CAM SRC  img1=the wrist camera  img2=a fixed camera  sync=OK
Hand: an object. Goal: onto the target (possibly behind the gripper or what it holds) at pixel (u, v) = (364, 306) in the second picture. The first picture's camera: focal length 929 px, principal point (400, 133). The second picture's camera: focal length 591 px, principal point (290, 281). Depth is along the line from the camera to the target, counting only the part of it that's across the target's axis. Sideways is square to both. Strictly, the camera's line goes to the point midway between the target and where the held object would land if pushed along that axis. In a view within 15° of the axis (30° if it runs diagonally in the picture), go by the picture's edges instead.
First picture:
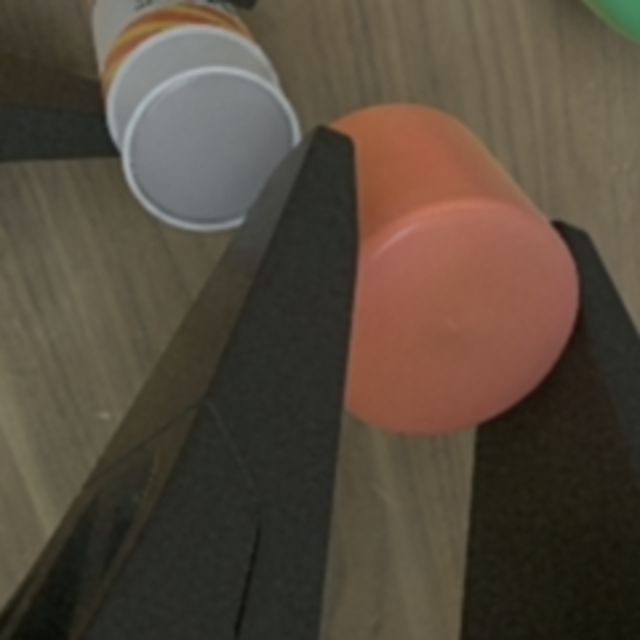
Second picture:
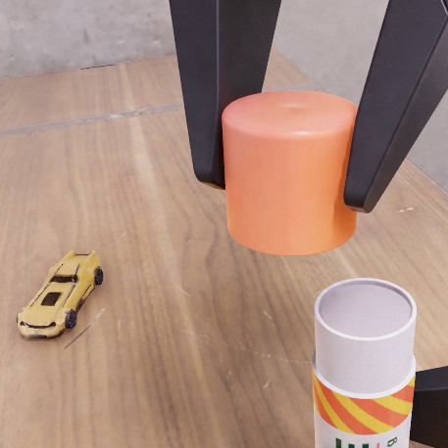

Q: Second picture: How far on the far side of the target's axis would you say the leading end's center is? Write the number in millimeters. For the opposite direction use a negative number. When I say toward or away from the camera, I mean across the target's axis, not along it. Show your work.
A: The second picture: leading end at (291, 223), target at (364, 306)
The first picture: leading end at (387, 209), target at (214, 151)
Let g be the gap along the axis, d the offset away from the second picture's camera, and s the offset to the right in the second picture
s ≈ -16.2 mm
In the second picture it looks 17.2 mm out along the axis: 0.79 g + 0.61 d + 0.04 s = 17.2
In the first picture it looks 14.1 mm out along the axis: 0.41 g + 0.81 d - 0.41 s = 14.1
Solving: g = 25.4 mm, d = -3.7 mm
So: -3.7
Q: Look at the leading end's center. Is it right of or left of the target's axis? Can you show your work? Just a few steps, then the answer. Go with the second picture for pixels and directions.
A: Leading end at (291, 223), target at (364, 306)
Gap along the axis ≈ 25.5 mm
Pushed straight on, it lands at (297, 316)
Its miss has a component of 67.6 px left
Scale that way ≈ 4.17 px/mm
Offset = 67.6 / 4.17 = 16.2 mm
So: left
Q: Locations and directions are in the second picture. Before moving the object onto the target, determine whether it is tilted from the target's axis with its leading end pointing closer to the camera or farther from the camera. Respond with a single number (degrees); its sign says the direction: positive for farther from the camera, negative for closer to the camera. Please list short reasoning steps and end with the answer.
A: Leading end at (291, 223)
20 mm back along its center line: (292, 133)
If it were straight, that would be at (286, 134)
The difference has a component of 1.3 px farther from the camera
At about 1.92 px/mm, that's 1.3 / 1.92 = 0.7 mm
Its tail end leans asin(0.7 / 20) = 2° that way, so its leading end points closer to the camera
So: -2
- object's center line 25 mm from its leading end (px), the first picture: (456, 329)
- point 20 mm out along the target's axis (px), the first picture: (241, 215)
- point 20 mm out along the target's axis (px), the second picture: (366, 235)
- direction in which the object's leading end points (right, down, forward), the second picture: [0.00, 0.84, 0.55]
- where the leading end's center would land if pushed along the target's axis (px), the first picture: (330, 132)
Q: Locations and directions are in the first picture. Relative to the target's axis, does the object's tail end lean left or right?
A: left
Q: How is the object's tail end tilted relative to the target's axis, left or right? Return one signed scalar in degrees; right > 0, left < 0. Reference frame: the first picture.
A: -4
